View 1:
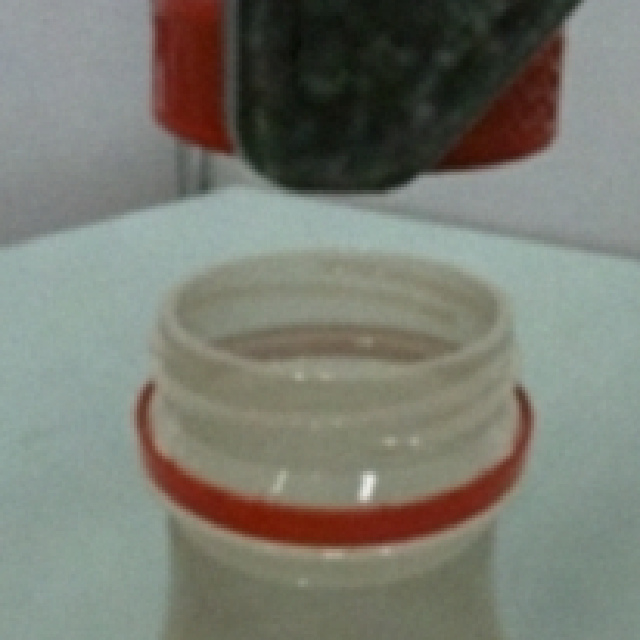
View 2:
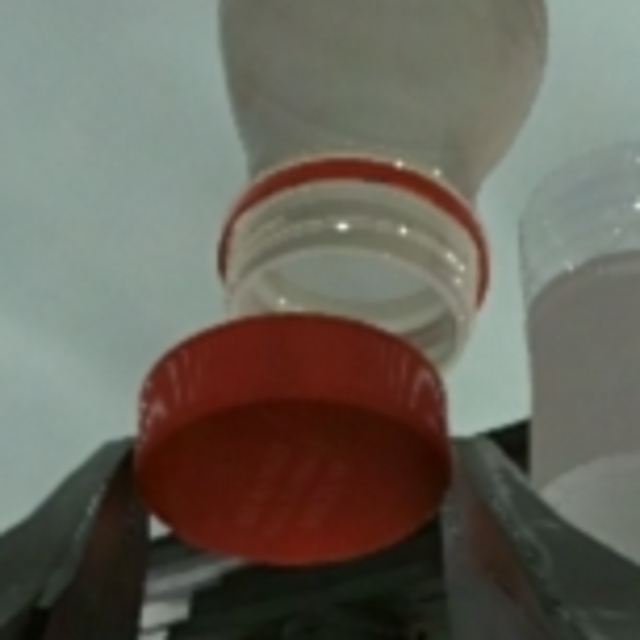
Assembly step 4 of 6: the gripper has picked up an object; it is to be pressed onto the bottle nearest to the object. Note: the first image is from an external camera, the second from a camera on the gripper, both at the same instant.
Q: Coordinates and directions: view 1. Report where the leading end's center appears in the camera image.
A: (355, 109)
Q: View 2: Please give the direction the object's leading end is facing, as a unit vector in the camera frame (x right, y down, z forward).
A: [-0.03, -0.81, 0.59]
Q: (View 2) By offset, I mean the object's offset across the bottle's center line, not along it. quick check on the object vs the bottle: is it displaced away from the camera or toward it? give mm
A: toward the camera, 3 mm
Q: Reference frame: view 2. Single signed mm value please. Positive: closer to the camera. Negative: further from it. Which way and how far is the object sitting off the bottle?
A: 3
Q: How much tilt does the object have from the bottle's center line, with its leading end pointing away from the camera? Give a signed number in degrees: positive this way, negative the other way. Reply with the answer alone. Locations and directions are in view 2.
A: +1
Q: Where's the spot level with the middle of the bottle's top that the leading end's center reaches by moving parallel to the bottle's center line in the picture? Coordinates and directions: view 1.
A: (353, 278)
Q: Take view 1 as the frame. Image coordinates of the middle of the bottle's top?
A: (336, 299)
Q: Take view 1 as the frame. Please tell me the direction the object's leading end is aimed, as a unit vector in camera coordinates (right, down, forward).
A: [-0.02, 0.95, 0.32]
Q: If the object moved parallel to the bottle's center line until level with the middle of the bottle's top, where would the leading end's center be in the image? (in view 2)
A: (307, 313)
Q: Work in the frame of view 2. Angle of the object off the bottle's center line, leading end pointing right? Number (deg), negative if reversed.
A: -7
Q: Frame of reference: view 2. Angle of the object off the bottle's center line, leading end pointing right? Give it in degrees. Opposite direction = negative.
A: -7
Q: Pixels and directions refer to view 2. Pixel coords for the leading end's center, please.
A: (292, 414)
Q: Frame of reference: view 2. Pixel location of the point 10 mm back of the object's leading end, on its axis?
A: (293, 478)
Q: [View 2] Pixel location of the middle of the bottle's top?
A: (345, 332)
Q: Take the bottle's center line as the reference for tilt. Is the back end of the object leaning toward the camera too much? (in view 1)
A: Yes
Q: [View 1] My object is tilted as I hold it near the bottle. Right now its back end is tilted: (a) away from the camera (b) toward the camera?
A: b
